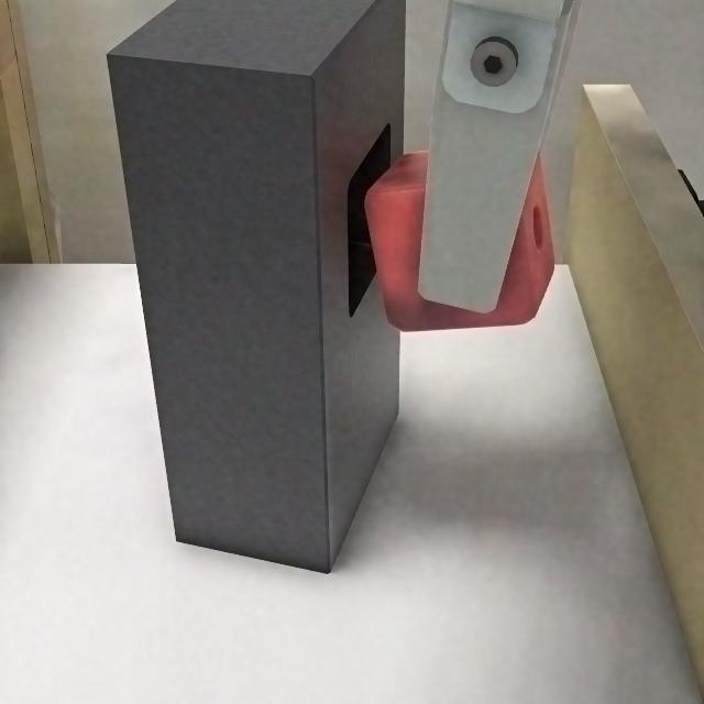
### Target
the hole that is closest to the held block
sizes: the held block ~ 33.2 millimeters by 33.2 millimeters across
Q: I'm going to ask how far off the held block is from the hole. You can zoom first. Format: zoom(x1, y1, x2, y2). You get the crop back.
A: zoom(210, 40, 600, 430)
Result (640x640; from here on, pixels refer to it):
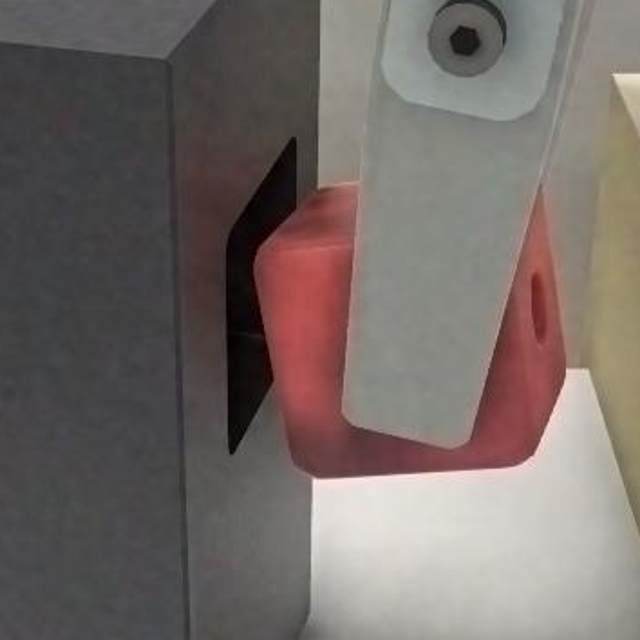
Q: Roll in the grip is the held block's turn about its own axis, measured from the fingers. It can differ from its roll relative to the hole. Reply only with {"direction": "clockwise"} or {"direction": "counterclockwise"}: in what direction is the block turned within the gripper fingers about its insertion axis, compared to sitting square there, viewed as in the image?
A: {"direction": "clockwise"}
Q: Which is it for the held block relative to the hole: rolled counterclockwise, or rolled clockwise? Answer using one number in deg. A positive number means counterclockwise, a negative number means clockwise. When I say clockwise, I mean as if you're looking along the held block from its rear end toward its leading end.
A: -10
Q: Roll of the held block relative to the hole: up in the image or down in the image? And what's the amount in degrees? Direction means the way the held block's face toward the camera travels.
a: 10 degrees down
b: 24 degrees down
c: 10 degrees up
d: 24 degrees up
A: c
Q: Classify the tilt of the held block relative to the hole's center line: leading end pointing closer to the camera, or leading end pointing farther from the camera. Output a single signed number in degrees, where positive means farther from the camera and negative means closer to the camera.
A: 6
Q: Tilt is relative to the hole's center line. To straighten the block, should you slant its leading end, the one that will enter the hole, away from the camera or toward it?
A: toward
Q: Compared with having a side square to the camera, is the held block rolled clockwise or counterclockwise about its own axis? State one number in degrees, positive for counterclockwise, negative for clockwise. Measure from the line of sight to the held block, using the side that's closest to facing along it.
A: 18
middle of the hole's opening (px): (263, 294)
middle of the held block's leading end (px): (300, 330)
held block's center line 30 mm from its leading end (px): (515, 310)
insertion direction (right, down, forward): [-0.96, -0.16, 0.24]
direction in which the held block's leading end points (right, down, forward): [-0.93, 0.05, 0.35]
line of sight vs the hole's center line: 76 degrees
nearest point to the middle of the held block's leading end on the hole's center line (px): (302, 299)
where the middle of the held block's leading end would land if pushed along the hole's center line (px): (261, 325)
